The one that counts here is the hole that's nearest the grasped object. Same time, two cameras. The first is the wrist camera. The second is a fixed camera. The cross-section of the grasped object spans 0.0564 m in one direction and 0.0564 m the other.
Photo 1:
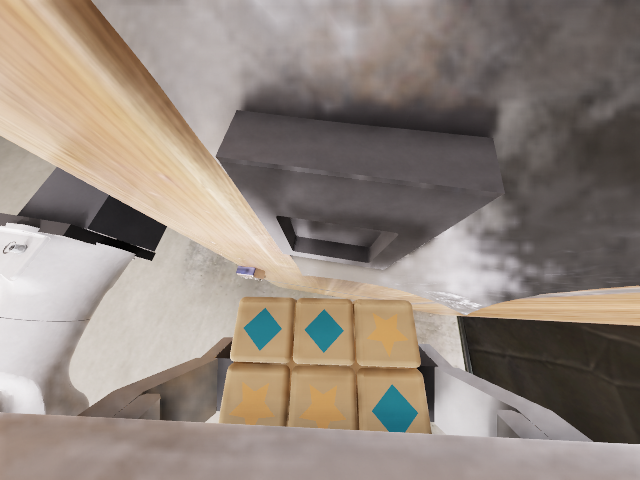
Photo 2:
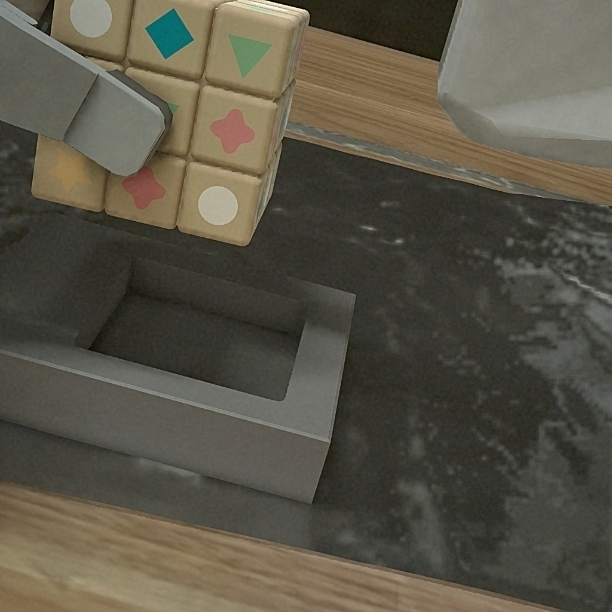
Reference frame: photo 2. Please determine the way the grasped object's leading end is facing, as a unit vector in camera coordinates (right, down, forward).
[-0.22, 0.91, 0.34]
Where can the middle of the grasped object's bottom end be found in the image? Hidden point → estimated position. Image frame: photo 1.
(324, 302)
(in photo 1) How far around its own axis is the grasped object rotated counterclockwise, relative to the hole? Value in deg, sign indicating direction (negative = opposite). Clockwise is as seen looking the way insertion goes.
1
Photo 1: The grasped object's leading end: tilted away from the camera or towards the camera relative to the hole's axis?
away
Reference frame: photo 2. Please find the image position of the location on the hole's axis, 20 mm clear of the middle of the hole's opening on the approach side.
(214, 263)
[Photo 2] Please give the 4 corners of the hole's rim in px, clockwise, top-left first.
(133, 255), (310, 303), (283, 403), (70, 345)
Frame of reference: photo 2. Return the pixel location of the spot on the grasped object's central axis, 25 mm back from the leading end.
(177, 110)
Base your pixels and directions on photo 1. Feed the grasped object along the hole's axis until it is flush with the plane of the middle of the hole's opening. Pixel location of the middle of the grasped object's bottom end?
(334, 233)
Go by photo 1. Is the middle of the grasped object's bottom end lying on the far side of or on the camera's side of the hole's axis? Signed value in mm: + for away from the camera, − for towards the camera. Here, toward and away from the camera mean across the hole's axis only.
-18.0
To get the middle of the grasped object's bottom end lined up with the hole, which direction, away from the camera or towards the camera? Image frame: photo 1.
away
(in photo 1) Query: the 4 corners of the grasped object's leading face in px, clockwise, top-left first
(239, 295), (412, 299), (371, 306), (278, 304)
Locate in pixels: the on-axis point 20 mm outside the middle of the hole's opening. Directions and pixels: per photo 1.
(327, 276)
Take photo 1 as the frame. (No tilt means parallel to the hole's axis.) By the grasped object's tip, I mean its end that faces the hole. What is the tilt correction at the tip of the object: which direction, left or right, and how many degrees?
Right, 8°
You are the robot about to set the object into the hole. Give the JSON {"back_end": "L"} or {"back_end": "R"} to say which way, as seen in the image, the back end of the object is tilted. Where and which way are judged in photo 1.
{"back_end": "R"}
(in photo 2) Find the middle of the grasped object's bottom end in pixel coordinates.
(162, 198)
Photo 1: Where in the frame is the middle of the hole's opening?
(332, 244)
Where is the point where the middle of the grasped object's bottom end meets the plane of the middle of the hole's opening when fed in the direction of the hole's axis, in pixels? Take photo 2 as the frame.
(143, 305)
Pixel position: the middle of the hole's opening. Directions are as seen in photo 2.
(201, 322)
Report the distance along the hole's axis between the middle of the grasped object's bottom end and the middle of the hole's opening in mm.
34.9 mm
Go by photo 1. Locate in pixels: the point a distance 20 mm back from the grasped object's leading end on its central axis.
(324, 352)
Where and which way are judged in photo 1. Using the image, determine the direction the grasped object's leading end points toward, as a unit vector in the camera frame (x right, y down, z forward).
[0.02, -0.93, 0.38]
